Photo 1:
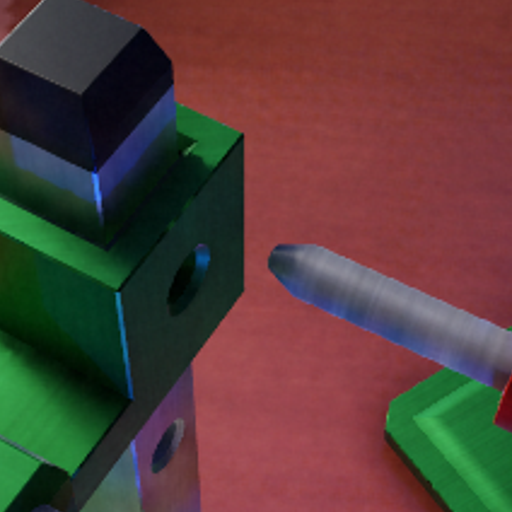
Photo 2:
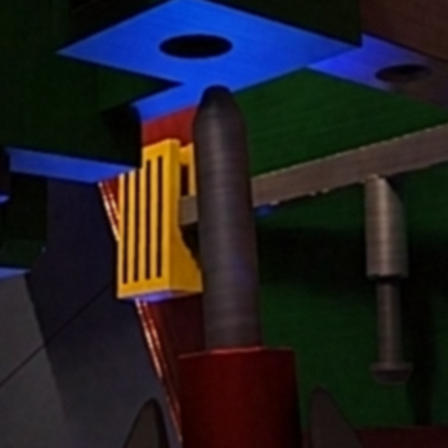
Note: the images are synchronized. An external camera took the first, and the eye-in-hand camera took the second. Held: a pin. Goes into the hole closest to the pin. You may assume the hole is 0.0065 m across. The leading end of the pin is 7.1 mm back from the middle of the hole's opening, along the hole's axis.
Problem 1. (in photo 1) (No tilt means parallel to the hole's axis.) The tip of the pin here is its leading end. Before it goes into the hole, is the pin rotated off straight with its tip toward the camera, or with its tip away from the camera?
It's rotated with its tip toward the camera.
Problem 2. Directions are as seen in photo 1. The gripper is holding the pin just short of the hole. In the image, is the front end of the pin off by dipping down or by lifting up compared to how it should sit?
down
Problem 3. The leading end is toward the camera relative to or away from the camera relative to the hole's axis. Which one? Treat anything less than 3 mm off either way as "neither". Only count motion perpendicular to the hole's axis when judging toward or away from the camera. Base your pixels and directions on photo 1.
neither
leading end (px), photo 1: [271, 255]
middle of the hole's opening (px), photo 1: [186, 279]
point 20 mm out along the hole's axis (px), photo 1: [347, 360]
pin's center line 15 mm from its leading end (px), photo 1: [397, 312]
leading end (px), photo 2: [216, 88]
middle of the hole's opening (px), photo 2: [195, 45]
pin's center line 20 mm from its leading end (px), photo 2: [229, 268]
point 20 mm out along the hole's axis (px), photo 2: [200, 214]
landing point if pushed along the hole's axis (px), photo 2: [214, 26]
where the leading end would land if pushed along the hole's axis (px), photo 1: [215, 228]
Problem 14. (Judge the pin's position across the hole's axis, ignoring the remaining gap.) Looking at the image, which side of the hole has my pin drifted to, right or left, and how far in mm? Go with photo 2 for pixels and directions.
Right, 2 mm
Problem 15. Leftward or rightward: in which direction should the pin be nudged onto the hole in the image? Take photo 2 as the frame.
Leftward
